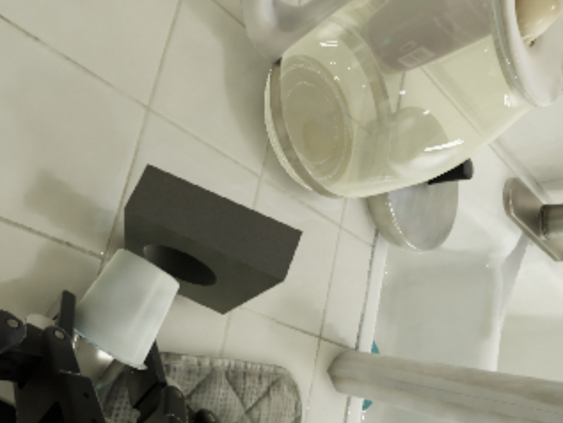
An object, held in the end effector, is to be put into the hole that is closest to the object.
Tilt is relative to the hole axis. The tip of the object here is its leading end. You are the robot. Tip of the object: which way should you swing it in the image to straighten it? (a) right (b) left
b
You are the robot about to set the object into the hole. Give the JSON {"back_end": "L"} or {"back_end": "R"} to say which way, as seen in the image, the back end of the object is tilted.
{"back_end": "L"}
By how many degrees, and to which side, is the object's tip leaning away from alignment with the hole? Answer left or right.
6 degrees, right
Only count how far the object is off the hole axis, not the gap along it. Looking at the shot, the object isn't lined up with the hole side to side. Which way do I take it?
Right
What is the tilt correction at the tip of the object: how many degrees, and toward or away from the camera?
11° away from the camera
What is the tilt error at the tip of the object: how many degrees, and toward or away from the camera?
11° toward the camera
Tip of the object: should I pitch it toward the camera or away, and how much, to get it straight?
Away, 11°
